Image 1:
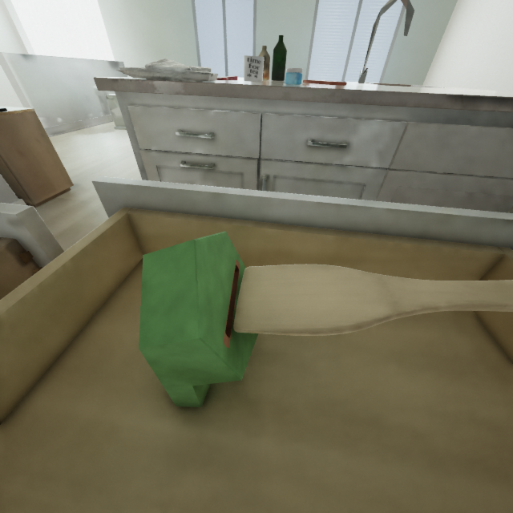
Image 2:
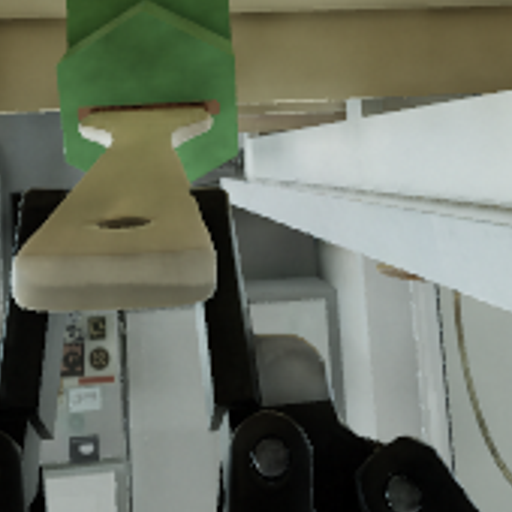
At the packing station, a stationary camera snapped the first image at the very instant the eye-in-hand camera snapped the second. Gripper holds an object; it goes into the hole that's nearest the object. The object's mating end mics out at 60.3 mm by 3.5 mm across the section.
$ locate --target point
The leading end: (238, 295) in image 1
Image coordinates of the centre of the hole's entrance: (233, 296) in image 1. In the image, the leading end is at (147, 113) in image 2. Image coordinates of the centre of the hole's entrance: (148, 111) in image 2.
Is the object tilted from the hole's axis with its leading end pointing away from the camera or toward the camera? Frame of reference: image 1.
toward

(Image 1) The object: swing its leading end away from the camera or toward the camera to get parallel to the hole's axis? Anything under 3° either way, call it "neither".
away

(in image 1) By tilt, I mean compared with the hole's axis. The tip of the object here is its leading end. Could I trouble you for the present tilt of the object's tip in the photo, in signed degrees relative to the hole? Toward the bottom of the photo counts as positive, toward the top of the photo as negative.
-12°

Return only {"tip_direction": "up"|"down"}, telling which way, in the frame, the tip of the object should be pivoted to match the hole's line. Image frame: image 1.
{"tip_direction": "down"}
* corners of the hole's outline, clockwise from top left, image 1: (235, 263), (239, 269), (229, 339), (225, 333)
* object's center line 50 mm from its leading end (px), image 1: (308, 295)
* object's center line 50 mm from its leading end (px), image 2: (146, 121)
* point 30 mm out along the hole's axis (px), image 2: (145, 130)
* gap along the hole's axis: 4 mm
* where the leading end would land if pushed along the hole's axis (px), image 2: (148, 110)
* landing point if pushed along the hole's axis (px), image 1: (233, 296)

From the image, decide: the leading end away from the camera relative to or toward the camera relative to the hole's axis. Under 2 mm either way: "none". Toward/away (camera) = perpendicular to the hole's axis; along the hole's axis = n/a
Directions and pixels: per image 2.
none
